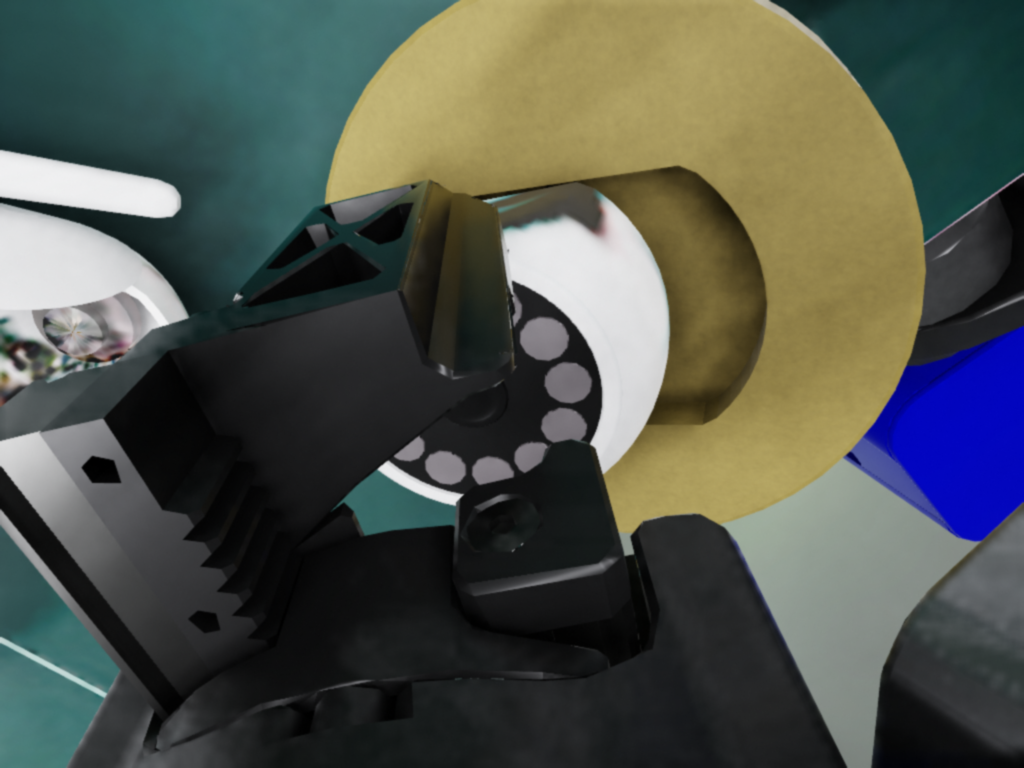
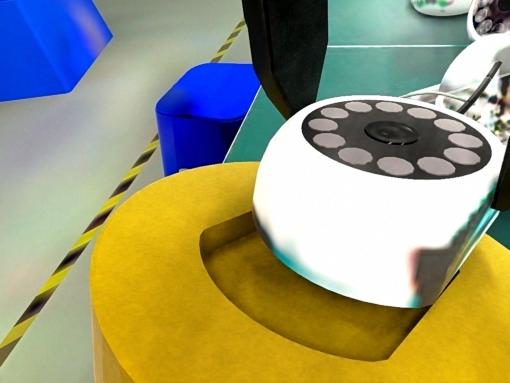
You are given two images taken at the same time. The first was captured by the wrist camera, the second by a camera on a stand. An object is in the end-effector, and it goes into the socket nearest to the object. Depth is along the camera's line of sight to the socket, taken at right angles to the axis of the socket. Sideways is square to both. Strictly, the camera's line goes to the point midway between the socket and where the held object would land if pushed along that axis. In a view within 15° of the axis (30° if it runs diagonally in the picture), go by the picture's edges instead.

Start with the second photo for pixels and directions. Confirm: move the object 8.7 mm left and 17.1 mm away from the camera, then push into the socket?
No. That move goes the wrong way. Swing the object's rear end 5° right and 10° away from the camera, pivoting on its leading end. Move the object 8.7 mm left and 17.1 mm toward the camera. Then slide it straight in.
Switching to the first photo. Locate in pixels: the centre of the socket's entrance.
(580, 315)
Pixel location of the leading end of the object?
(493, 331)
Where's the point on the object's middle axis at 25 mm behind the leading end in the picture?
(473, 385)
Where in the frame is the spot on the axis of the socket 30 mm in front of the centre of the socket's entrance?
(545, 379)
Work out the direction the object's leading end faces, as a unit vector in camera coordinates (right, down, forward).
[0.14, -0.51, 0.85]
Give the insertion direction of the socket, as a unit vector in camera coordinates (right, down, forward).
[0.32, -0.52, 0.79]
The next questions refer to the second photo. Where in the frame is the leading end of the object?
(373, 211)
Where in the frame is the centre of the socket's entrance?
(332, 250)
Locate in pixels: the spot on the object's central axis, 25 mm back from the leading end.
(388, 144)
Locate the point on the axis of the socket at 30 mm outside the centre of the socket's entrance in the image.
(357, 163)
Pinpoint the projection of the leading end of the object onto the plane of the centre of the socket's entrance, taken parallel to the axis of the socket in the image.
(366, 234)
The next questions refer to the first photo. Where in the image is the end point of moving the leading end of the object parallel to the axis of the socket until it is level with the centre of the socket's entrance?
(506, 314)
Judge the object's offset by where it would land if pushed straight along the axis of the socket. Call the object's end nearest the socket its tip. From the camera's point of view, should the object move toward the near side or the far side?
Toward the near side.
